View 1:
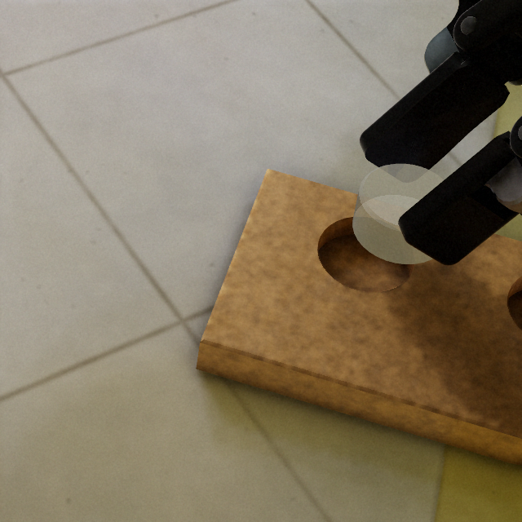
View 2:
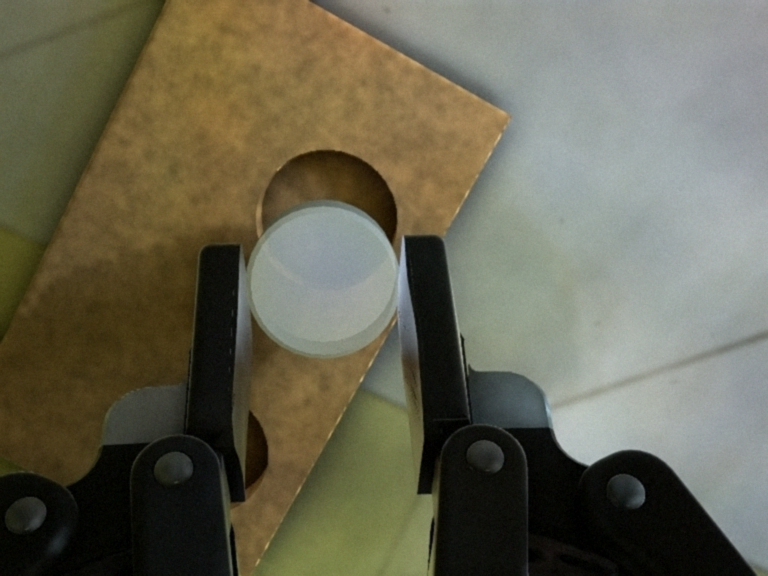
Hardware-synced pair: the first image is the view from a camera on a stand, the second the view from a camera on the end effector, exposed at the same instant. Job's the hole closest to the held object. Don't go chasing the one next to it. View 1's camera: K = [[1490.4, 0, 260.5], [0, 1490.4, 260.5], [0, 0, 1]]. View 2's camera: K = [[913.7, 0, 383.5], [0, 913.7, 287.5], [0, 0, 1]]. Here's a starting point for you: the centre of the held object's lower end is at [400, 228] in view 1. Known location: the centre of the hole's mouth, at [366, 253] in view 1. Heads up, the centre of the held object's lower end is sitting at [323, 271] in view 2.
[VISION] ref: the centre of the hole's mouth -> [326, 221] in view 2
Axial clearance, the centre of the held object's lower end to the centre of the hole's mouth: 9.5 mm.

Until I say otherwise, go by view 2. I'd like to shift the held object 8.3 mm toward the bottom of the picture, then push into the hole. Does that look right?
Not yet. That move goes the wrong way. Swing the held object's back end 4° to the left, pivoting on its leading end. Shift the held object 8.3 mm toward the top of the picture. Then slide it straight in.
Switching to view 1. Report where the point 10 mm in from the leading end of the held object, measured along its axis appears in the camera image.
[406, 203]
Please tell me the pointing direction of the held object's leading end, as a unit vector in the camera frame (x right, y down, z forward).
[-0.10, 0.68, 0.72]
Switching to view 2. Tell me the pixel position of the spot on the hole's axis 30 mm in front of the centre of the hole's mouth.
[315, 244]
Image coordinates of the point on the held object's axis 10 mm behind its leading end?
[323, 281]
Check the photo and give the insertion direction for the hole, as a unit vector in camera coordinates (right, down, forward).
[0.00, -0.20, 0.98]
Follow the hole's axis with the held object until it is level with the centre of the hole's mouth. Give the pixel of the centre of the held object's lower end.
[327, 263]
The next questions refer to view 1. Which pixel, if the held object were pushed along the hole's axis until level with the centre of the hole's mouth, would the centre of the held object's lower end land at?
[394, 250]
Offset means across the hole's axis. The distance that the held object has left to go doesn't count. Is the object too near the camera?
No
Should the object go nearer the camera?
Yes
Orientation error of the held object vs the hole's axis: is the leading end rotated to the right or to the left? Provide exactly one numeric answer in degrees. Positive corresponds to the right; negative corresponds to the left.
2
